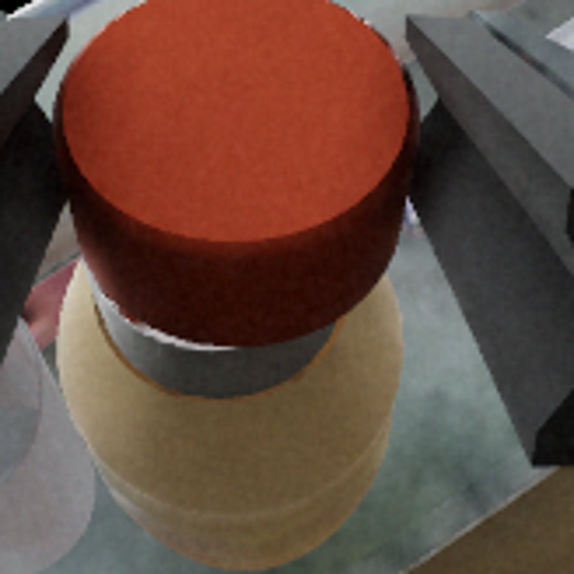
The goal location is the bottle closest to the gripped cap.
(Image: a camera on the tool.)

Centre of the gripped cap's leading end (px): [238, 203]
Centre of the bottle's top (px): [214, 228]
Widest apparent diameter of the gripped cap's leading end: 326 px
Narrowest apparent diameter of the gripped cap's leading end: 264 px
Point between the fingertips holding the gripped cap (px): [237, 92]
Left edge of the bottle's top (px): [78, 243]
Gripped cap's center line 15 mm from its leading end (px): [236, 127]
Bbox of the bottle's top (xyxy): [79, 113, 351, 356]
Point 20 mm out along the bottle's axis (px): [205, 154]
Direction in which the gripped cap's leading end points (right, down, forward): [0.00, 0.33, 0.94]
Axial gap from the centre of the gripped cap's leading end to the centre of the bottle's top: 10.5 mm
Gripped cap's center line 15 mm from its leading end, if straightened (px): [234, 142]
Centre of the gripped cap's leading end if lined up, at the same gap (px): [210, 192]
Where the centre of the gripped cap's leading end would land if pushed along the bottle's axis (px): [240, 239]
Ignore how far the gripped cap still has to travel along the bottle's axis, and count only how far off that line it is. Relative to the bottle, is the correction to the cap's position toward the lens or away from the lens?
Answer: Away from the lens
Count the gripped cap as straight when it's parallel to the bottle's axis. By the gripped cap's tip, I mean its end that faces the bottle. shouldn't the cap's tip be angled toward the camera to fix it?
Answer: no
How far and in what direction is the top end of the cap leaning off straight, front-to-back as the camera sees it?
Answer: 8° away from the camera
